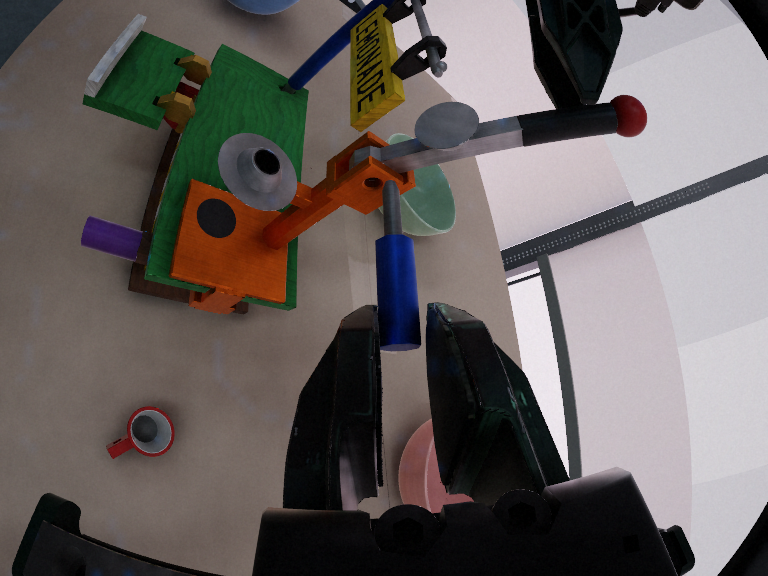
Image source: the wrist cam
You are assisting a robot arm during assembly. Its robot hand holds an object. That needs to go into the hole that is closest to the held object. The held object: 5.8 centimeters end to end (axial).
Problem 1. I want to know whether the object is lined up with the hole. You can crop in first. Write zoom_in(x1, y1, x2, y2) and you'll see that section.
zoom_in(300, 90, 470, 260)
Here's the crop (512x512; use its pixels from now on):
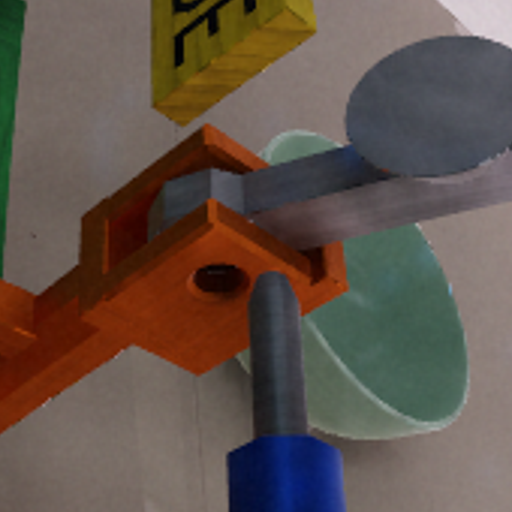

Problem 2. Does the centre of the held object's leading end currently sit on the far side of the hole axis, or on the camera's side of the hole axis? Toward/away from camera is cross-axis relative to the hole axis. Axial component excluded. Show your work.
Leading end at (271, 278), hole at (218, 282)
Gap along the axis ≈ 6.9 mm
Pushed straight in, it lands at (267, 234)
Its miss has a component of 44.3 px towards the camera
Scale that way ≈ 4.84 px/mm
Offset = 44.3 / 4.84 = 9.2 mm
Final answer: Camera's side
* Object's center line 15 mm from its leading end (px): (278, 386)
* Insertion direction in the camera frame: [-0.06, -0.94, 0.34]
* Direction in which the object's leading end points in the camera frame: [-0.04, -0.94, 0.34]
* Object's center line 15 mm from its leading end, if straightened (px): (280, 386)
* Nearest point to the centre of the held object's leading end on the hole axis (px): (221, 325)
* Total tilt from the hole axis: 1°
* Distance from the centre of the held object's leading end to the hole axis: 11.2 mm
